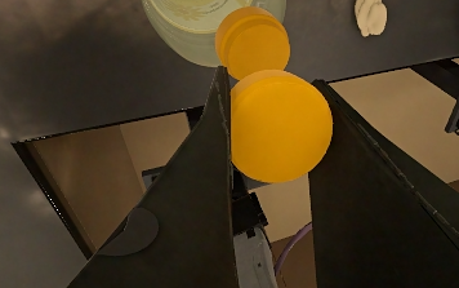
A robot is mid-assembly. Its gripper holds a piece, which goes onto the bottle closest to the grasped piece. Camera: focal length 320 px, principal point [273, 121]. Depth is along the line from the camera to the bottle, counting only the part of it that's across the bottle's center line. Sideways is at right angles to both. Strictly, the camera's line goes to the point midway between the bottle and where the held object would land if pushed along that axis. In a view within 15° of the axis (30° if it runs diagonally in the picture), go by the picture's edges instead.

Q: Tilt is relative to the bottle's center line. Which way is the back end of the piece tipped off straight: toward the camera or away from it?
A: The back end is tipped toward the camera.
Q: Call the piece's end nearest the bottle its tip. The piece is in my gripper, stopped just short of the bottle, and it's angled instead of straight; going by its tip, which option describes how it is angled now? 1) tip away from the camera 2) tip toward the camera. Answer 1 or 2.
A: 1
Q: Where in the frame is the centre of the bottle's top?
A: [260, 57]
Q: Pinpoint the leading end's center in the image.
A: [270, 118]
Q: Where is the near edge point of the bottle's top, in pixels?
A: [244, 31]
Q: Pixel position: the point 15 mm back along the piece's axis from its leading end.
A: [280, 133]
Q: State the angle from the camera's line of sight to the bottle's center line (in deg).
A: 32°
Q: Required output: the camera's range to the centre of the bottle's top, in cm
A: 13.5 cm
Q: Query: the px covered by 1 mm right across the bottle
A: 2.4
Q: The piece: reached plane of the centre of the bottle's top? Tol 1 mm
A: no
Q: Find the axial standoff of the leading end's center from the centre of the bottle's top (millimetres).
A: 36.1 mm
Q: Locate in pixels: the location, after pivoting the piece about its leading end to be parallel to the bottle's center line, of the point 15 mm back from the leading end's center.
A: [288, 147]
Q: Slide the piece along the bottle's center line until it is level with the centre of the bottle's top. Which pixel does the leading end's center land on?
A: [240, 69]
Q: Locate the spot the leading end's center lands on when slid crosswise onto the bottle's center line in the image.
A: [295, 103]
